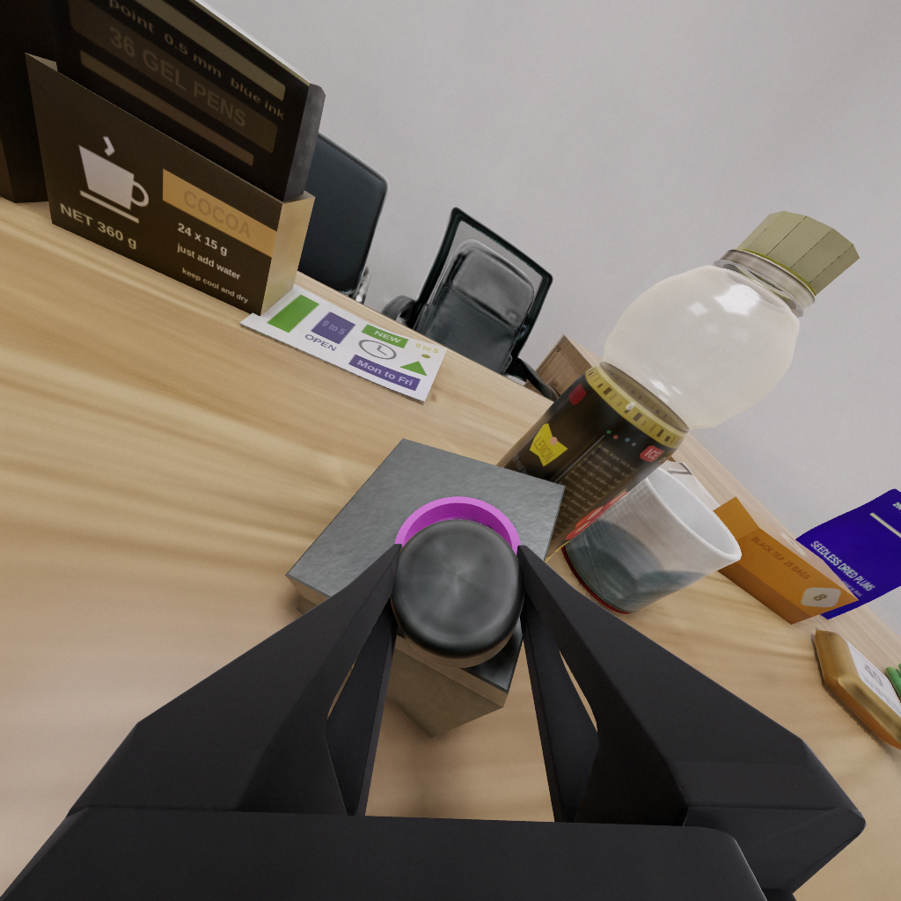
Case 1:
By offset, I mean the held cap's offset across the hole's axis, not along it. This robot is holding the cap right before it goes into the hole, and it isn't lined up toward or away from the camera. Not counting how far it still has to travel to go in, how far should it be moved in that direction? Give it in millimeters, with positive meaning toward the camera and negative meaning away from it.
-25.7 mm
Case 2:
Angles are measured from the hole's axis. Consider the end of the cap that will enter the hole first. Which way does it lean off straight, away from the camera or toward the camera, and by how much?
Away from the camera, 4°
